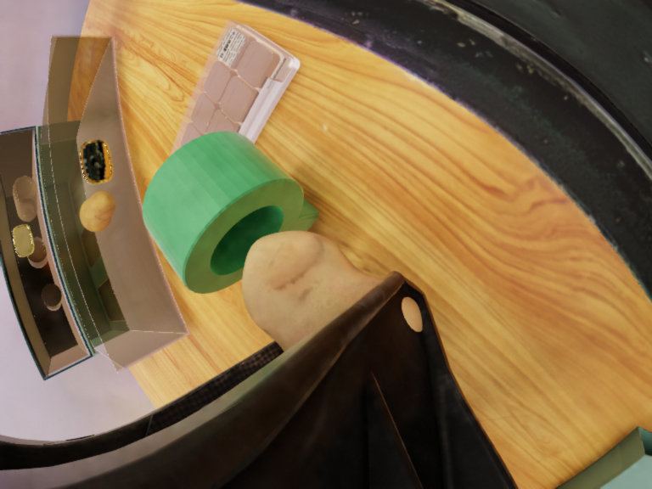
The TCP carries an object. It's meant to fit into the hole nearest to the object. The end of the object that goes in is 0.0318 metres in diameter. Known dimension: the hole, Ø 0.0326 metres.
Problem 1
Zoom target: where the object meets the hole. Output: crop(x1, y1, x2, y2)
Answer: crop(100, 120, 390, 410)
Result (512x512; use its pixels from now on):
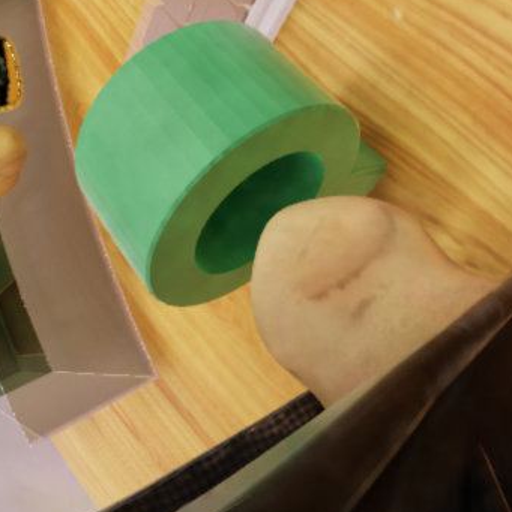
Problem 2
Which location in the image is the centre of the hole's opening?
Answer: (262, 215)
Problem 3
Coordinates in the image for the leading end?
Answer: (275, 218)
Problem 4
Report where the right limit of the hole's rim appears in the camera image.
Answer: (323, 161)
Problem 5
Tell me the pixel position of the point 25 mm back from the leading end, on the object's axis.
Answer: (379, 324)
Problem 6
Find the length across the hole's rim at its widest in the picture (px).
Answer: 165 px
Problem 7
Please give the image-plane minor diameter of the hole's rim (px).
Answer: 69 px
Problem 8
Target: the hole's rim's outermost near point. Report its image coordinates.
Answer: (235, 187)
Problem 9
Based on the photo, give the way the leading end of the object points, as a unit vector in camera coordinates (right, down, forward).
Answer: [-0.71, -0.67, 0.22]
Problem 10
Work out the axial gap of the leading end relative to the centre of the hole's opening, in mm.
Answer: 7.8 mm
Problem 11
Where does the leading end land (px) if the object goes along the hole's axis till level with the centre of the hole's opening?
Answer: (248, 188)
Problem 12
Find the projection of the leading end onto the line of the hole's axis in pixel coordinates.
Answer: (287, 243)
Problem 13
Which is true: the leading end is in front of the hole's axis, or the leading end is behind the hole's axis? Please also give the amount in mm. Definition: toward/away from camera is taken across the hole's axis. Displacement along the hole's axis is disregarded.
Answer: in front, 12.8 mm
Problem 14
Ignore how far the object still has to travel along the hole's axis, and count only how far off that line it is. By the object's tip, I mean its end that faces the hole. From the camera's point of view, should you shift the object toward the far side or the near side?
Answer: The far side
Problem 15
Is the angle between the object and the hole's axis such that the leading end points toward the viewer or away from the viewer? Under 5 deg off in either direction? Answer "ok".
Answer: ok
